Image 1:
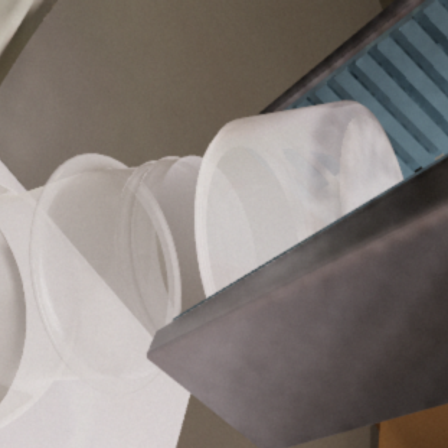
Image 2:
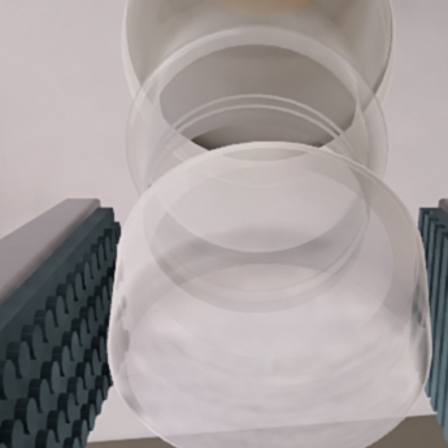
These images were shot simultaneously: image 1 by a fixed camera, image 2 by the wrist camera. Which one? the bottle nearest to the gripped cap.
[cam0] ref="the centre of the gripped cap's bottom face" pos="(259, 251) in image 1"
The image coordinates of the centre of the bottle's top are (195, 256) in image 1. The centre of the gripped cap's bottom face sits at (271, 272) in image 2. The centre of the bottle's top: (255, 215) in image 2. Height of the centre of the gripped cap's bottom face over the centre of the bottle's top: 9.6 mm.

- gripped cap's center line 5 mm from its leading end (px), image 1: (288, 246)
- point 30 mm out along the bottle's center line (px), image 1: (375, 222)
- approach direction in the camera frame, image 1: [-0.83, 0.18, 0.52]
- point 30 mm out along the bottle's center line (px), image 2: (252, 357)
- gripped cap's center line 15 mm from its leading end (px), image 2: (270, 347)
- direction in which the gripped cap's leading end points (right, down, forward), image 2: [0.00, -0.72, 0.69]
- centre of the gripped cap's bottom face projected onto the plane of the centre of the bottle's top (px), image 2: (271, 233)
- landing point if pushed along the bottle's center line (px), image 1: (207, 260)
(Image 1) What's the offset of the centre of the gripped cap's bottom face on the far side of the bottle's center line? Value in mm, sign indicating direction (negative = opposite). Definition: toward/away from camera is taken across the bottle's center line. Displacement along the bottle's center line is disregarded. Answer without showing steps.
3.6
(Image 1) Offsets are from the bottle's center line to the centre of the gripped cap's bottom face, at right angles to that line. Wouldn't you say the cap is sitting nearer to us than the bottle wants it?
No
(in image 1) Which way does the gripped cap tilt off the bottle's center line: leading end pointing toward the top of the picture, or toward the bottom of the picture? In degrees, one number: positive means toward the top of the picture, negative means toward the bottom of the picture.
1
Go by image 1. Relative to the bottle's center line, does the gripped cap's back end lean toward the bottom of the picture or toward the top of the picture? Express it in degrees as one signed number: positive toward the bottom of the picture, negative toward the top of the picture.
1
